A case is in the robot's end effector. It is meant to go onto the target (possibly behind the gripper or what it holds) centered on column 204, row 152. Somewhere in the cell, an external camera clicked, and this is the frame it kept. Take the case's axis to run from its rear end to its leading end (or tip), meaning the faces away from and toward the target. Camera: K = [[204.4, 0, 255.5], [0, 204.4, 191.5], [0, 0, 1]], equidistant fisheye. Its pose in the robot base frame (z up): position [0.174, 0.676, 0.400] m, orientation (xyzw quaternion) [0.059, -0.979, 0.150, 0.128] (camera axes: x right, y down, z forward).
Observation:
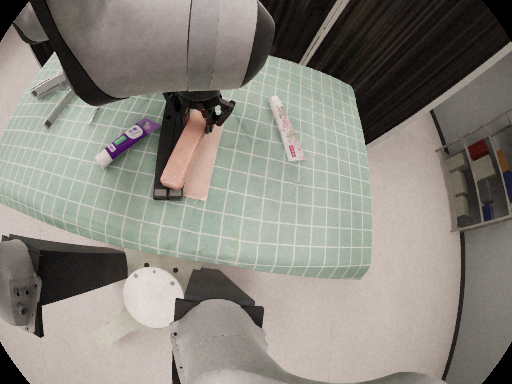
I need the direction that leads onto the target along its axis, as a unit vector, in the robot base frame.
[0.00, 0.00, -1.00]

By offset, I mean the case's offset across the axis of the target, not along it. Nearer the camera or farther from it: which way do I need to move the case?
Nearer the camera.

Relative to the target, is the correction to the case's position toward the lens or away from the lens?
Toward the lens

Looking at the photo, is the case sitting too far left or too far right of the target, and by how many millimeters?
Too far left, 32.6 mm

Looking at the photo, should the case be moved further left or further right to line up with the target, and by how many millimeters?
Further right, 32.6 mm

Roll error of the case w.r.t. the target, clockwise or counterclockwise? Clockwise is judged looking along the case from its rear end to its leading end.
Clockwise

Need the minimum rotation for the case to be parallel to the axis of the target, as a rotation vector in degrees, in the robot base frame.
[1, -1, 0]

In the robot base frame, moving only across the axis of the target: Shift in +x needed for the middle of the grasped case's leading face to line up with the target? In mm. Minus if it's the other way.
-33.8

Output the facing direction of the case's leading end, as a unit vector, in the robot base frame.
[-0.03, -0.01, -1.00]

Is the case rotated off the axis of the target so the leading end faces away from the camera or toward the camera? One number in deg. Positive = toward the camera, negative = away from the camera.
-0.5
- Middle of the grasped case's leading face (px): [188, 145]
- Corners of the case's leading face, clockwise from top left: [197, 107], [215, 113], [180, 191], [159, 183]
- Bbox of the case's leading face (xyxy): [159, 107, 215, 191]
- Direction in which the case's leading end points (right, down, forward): [-0.24, 0.27, 0.93]

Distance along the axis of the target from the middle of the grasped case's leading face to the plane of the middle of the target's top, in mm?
Hard to tell at this size: roughly 1 to 47 mm. A closer look would settle it.
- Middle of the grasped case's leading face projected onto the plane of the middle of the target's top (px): [189, 148]
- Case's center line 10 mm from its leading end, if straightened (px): [188, 142]
